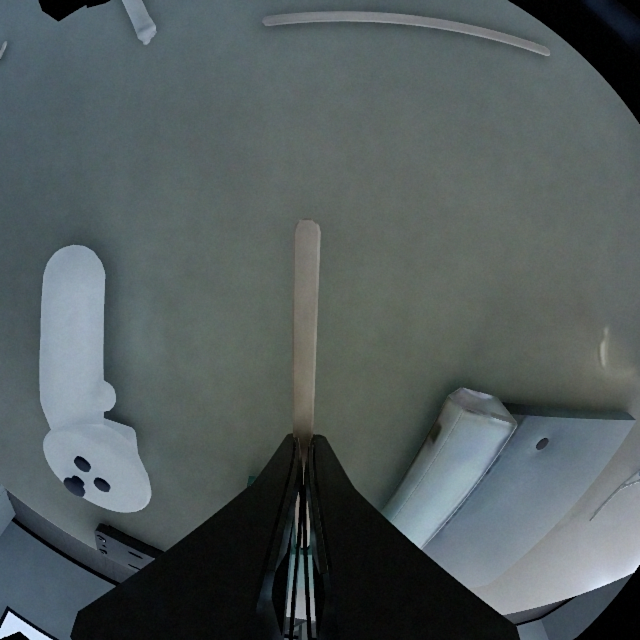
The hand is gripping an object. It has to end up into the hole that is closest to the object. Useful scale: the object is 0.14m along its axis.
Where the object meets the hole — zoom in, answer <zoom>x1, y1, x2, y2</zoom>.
<zoom>250, 490, 350, 590</zoom>
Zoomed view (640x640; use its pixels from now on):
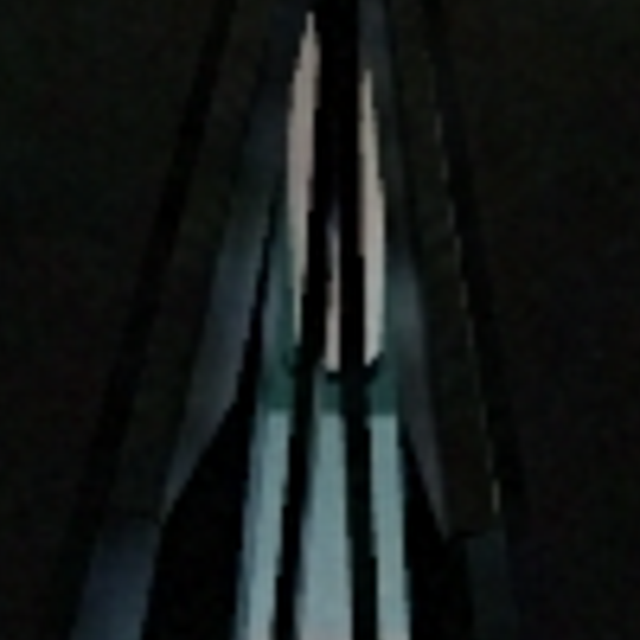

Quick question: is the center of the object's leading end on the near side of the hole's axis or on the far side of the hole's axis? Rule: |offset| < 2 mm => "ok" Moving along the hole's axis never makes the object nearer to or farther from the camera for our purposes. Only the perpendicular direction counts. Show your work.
Leading end at [337, 363], hole at [334, 362]
Gap along the axis ≈ 9.1 mm
Pushed straight in, it lands at [337, 416]
Its miss has a component of 54.4 px to the near side
Scale that way ≈ 10.5 px/mm
Offset = 54.4 / 10.5 = 5.2 mm
Answer: near side

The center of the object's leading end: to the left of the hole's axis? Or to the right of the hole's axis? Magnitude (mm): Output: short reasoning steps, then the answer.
Leading end at [337, 363], hole at [334, 362]
Gap along the axis ≈ 9.1 mm
Pushed straight in, it lands at [337, 416]
Its miss has a component of 3.5 px right
Scale that way ≈ 13.03 px/mm
Offset = 3.5 / 13.03 = 0.3 mm
Answer: right, 0.3 mm

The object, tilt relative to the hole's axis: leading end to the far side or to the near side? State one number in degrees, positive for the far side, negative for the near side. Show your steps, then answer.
Leading end at [337, 363]
10 mm back along its center line: [337, 306]
If it were straight, that would be at [338, 298]
The difference has a component of 8.3 px to the near side
At about 11.45 px/mm, that's 8.3 / 11.45 = 0.7 mm
Its rear end leans asin(0.7 / 10) = 4° that way, so its leading end points to the far side
Answer: 4

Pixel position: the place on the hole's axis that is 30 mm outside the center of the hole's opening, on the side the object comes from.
[336, 158]

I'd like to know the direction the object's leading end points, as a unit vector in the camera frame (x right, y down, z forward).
[-0.04, 0.91, 0.41]

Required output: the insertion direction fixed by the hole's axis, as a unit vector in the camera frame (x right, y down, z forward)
[-0.04, 0.94, 0.35]

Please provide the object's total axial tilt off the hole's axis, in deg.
4°
